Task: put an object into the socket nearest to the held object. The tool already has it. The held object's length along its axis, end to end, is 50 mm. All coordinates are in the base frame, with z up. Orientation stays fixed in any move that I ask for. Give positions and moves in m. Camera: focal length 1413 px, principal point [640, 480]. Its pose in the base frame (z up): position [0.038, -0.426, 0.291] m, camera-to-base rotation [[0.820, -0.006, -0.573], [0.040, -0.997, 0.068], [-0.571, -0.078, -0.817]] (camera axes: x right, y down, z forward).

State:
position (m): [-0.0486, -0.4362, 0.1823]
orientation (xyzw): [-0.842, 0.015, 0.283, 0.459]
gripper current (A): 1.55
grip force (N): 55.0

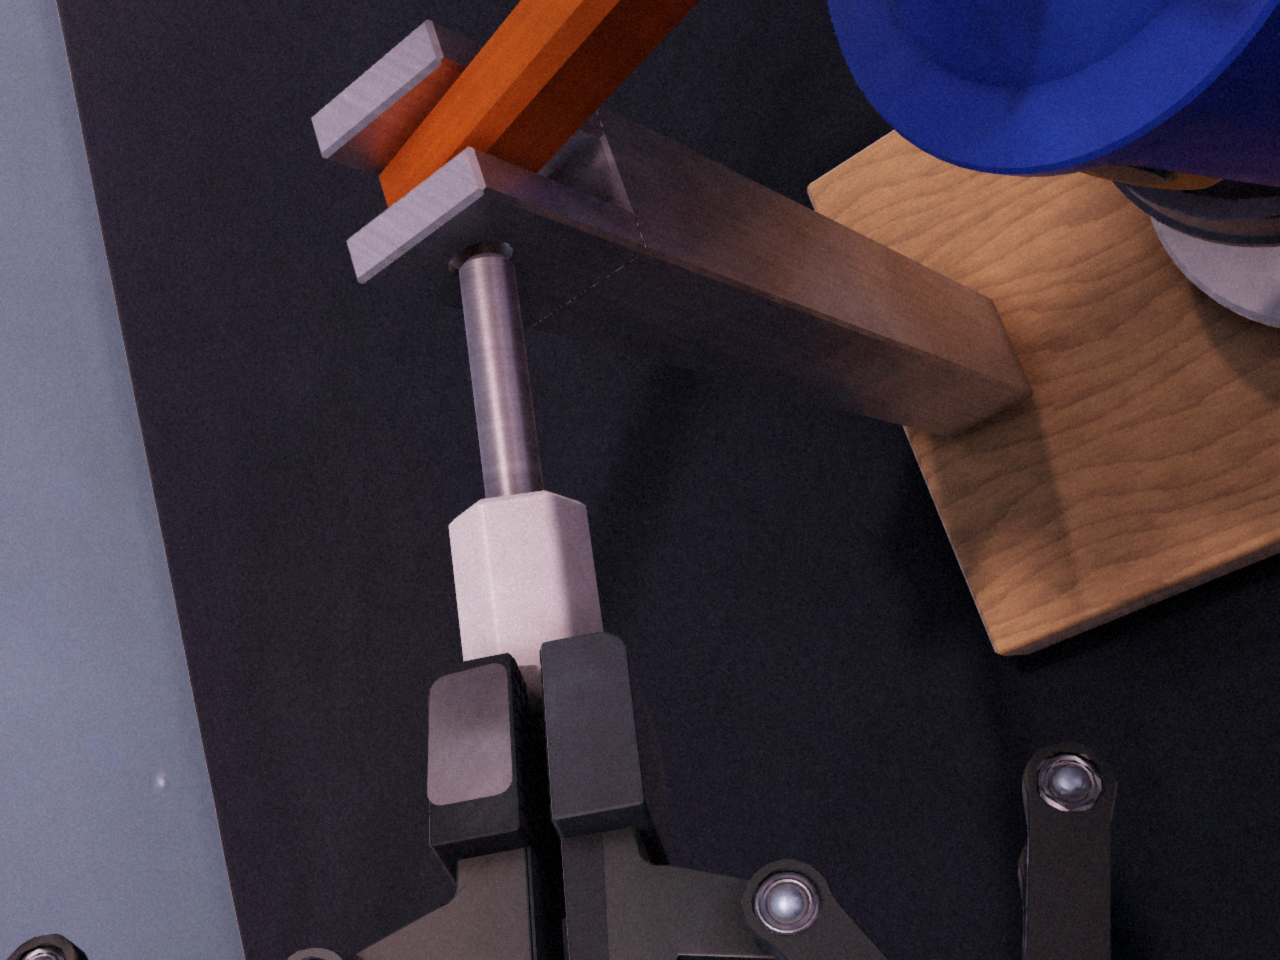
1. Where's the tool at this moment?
[-0.0486, -0.4362, 0.1823]
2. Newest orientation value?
[-0.842, 0.015, 0.283, 0.459]
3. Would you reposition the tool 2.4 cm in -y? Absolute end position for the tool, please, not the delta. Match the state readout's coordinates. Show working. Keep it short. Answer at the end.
Now at [-0.0486, -0.4362, 0.1823]
Move by [0.0000, -0.0240, 0.0000]
x: -0.0486 + 0.0000 = -0.0486
y: -0.4362 - 0.0240 = -0.4602
z: 0.1823 + 0.0000 = 0.1823
So: [-0.0486, -0.4602, 0.1823]
